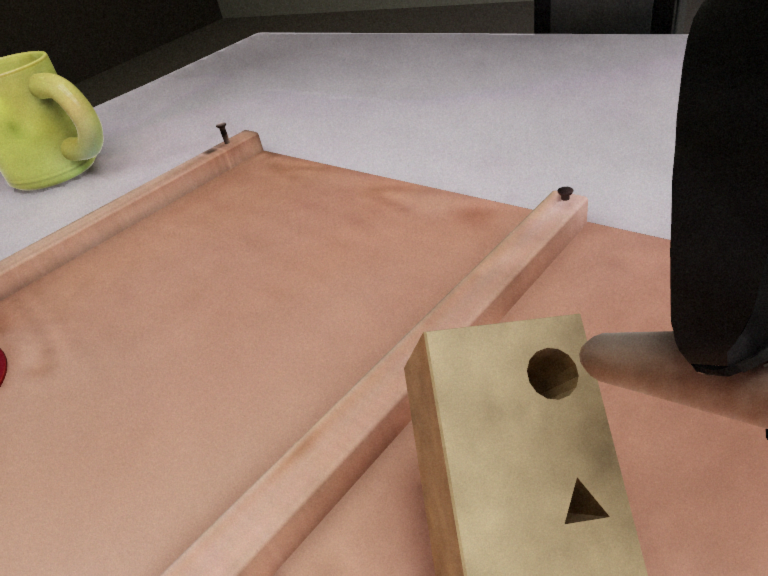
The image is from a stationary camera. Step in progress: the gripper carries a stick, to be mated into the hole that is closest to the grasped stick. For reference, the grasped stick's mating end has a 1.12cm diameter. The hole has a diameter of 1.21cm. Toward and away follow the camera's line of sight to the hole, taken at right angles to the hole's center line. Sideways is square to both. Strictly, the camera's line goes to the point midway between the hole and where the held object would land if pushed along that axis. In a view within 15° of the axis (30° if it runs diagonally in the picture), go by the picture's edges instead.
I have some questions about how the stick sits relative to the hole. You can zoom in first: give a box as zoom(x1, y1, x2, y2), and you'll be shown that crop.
zoom(450, 180, 750, 480)
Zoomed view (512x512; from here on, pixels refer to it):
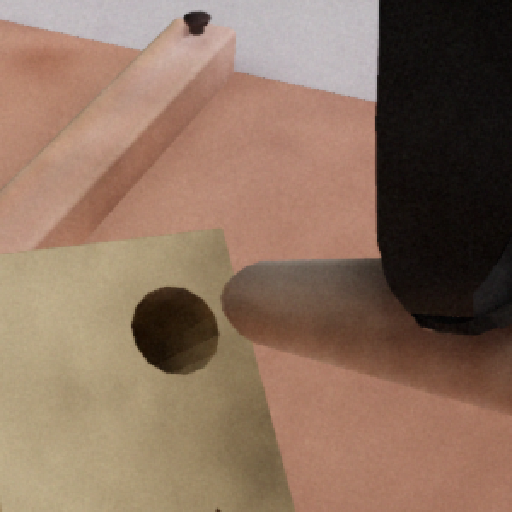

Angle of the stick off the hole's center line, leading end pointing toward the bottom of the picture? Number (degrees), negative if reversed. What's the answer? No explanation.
-15.6

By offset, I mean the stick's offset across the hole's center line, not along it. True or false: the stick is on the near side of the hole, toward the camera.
True

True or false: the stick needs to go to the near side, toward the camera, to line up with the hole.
False
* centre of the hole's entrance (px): [175, 330]
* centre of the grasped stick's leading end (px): [247, 300]
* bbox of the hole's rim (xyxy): [131, 286, 219, 375]
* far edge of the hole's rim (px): [212, 310]
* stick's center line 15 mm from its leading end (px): [325, 310]
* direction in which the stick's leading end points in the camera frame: [-0.12, 0.06, 0.99]
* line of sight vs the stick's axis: 27.3°
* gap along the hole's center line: 26.4 mm
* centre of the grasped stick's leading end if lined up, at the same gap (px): [259, 284]
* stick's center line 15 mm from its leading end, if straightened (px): [314, 266]
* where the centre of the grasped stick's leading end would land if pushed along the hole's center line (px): [165, 343]
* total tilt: 16.2°
